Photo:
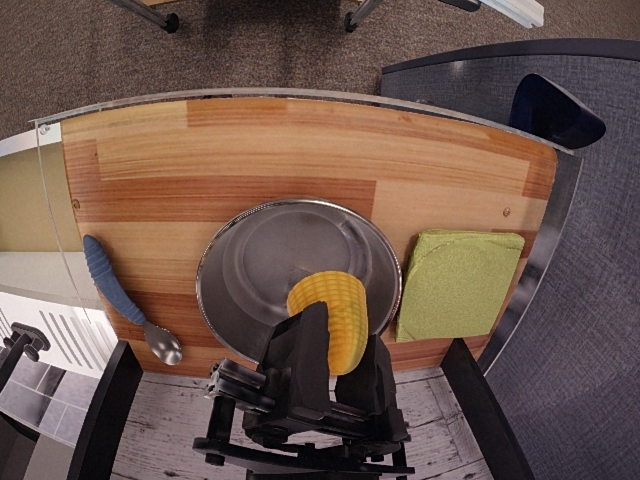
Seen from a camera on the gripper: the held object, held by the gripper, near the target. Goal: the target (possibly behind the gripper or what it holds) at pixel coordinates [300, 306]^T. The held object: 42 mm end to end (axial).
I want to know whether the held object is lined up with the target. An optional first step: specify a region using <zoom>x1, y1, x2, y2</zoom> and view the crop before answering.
<zoom>120, 100, 500, 480</zoom>
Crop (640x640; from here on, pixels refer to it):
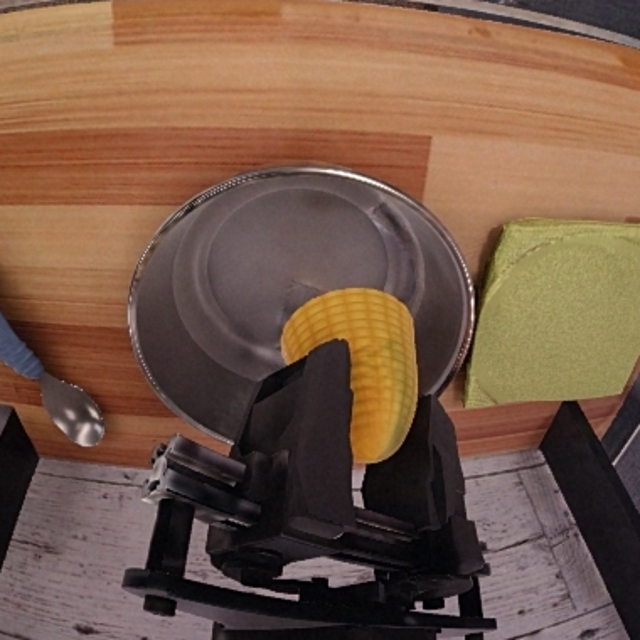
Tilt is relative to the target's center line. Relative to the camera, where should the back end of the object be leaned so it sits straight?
Toward the camera
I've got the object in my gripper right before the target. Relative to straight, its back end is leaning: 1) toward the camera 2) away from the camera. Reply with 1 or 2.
2
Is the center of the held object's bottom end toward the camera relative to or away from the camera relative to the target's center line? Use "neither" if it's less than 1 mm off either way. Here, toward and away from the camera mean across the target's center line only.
toward
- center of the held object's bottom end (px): x=348, y=340
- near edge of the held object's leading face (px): x=343, y=288
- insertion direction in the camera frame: [-0.11, -0.45, 0.89]
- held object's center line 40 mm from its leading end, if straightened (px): x=370, y=444
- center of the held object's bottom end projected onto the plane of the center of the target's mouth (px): x=345, y=326
